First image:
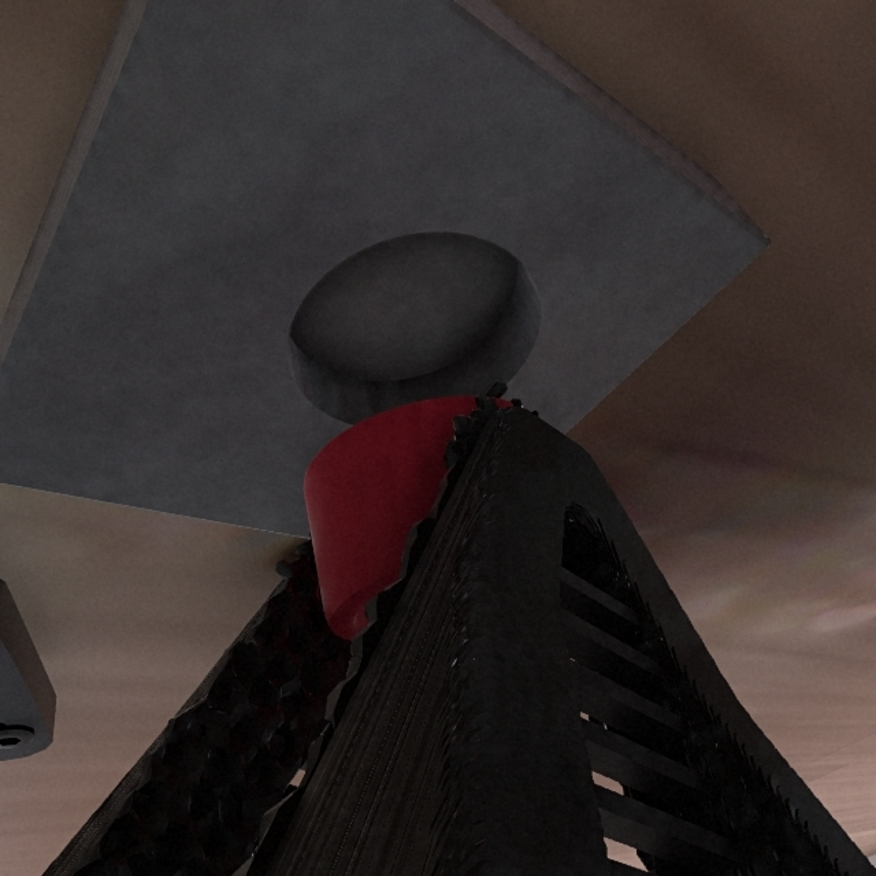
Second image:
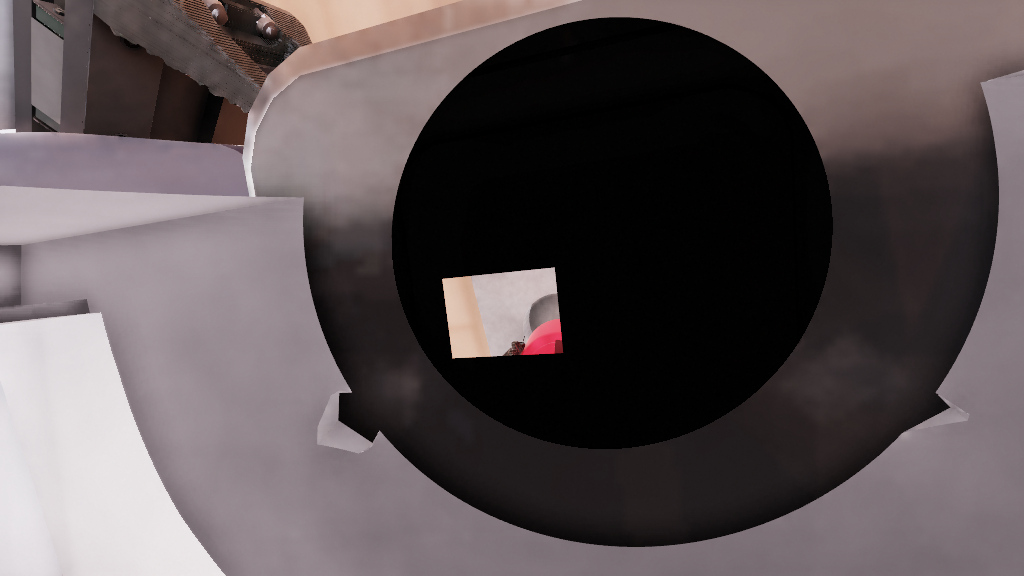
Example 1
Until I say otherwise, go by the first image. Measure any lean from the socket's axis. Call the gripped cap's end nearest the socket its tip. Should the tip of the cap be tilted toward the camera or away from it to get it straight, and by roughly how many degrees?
Away from the camera, 10°
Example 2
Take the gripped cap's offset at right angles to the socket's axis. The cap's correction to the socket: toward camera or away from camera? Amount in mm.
Toward camera, 1 mm.
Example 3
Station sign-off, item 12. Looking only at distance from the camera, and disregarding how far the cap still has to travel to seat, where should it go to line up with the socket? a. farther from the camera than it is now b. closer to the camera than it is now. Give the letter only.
b
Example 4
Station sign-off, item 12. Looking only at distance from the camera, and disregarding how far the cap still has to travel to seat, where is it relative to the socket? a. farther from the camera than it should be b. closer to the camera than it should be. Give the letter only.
a
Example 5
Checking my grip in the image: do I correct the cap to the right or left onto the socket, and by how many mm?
Right, 4 mm
